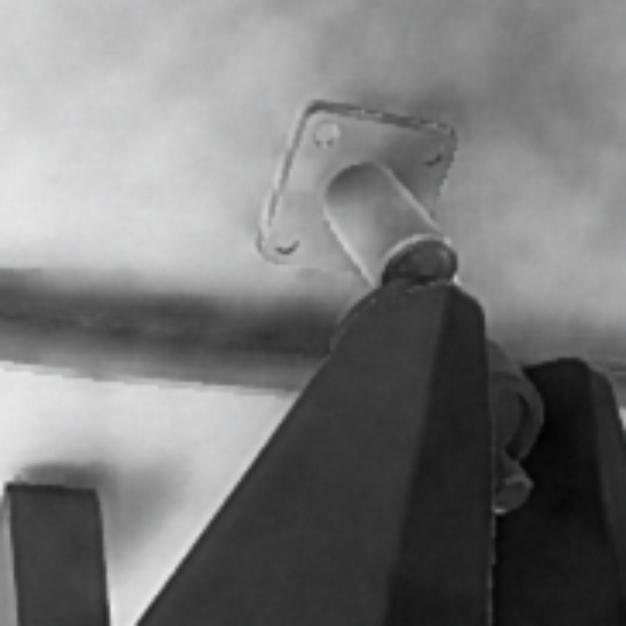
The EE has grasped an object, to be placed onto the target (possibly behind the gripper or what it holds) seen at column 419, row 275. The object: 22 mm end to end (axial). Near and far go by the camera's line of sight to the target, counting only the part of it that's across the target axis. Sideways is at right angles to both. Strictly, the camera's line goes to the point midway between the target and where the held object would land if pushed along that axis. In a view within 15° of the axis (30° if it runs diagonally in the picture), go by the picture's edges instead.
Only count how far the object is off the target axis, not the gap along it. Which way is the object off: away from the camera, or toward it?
away
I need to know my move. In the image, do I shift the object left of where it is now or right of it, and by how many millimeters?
Right of it, 4.9 mm
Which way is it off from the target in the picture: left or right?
Left
